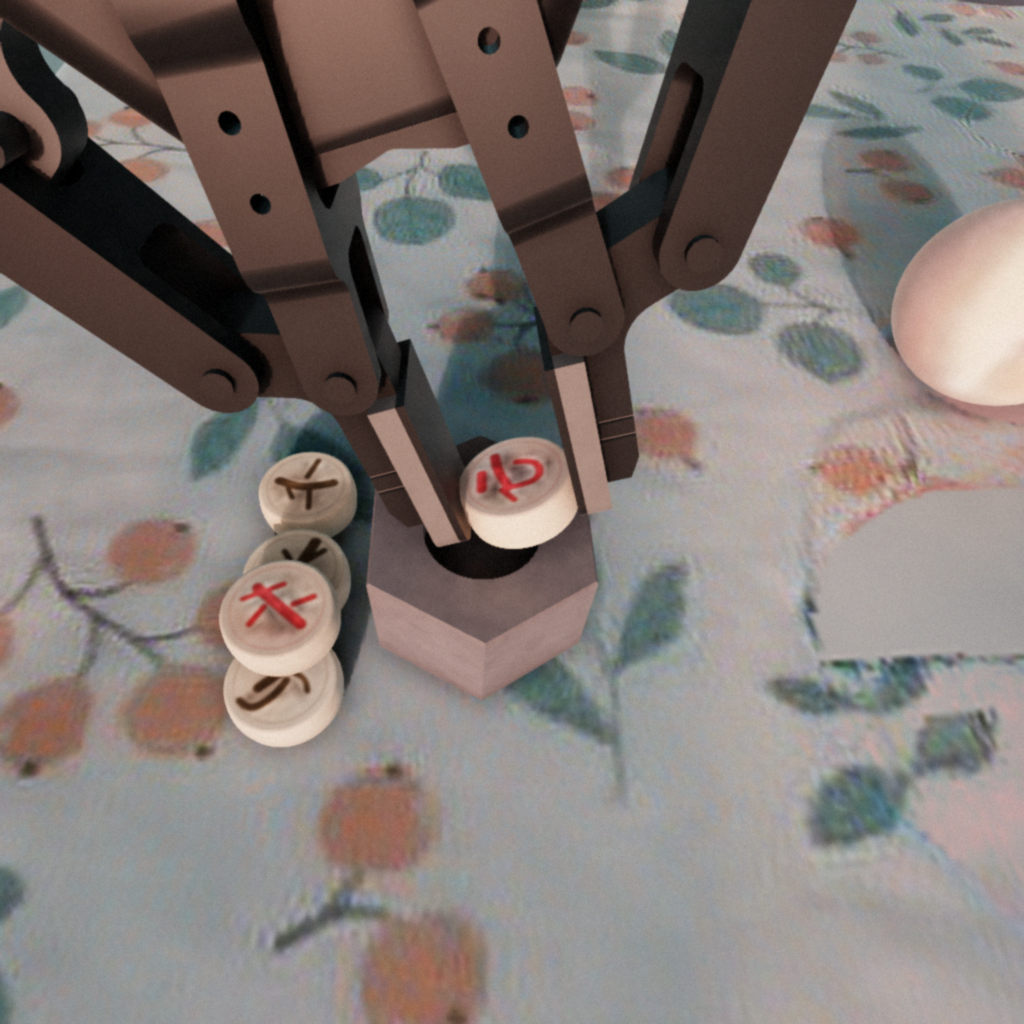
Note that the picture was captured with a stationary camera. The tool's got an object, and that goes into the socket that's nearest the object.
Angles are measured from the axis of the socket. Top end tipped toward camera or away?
away
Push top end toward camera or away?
toward
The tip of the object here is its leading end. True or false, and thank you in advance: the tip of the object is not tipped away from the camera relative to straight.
True
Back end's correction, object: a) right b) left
a
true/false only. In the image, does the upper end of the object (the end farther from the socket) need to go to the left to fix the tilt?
false
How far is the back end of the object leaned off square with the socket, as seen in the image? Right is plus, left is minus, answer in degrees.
-18°
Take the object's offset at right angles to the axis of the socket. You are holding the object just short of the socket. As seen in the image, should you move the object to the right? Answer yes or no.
No
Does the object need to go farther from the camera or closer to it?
Closer to the camera, by 3.0 mm.
